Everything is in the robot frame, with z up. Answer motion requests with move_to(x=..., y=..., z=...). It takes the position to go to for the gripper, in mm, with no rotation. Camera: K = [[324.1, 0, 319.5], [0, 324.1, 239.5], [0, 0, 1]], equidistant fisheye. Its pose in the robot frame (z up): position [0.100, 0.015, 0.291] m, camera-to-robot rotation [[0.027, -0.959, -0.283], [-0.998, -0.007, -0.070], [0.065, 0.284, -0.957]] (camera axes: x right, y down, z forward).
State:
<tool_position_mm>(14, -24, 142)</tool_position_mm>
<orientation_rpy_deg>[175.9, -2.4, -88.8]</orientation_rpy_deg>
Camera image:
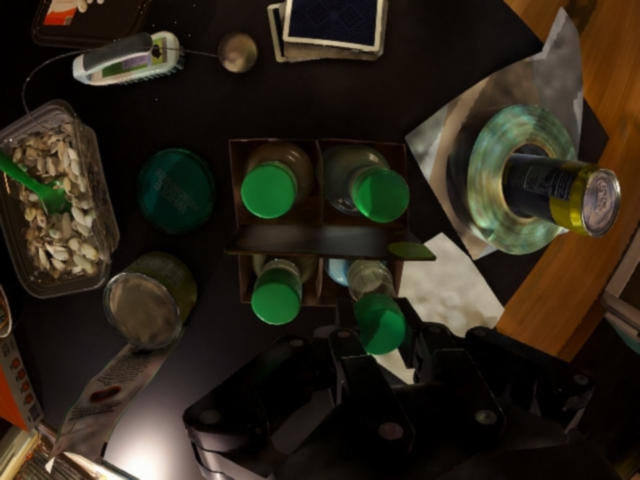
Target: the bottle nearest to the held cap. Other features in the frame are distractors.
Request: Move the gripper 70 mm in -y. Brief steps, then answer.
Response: Now at (14, -24, 142)
Move by (0, -70, 0)
x: 14 + 0 = 14
y: -24 - 70 = -94
z: 142 + 0 = 142
Answer: move_to(x=14, y=-94, z=142)
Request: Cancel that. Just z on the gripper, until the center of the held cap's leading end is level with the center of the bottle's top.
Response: move_to(x=14, y=-24, z=133)
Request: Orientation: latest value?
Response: [175.9, -2.4, -88.8]
